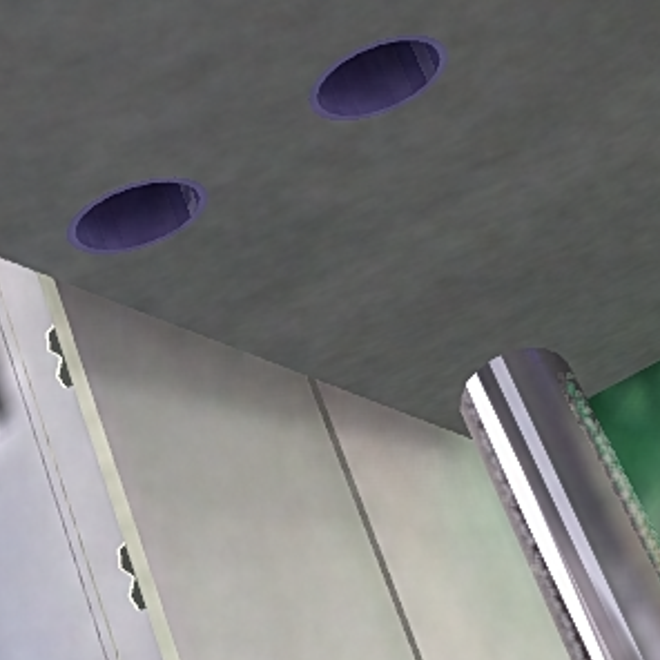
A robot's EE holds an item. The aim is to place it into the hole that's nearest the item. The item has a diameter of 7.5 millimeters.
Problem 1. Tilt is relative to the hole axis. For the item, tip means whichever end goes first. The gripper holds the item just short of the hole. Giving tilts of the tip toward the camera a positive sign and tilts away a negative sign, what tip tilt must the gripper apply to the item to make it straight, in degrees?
+24.5°

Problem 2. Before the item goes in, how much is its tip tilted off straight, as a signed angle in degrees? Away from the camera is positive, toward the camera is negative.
+24.5°
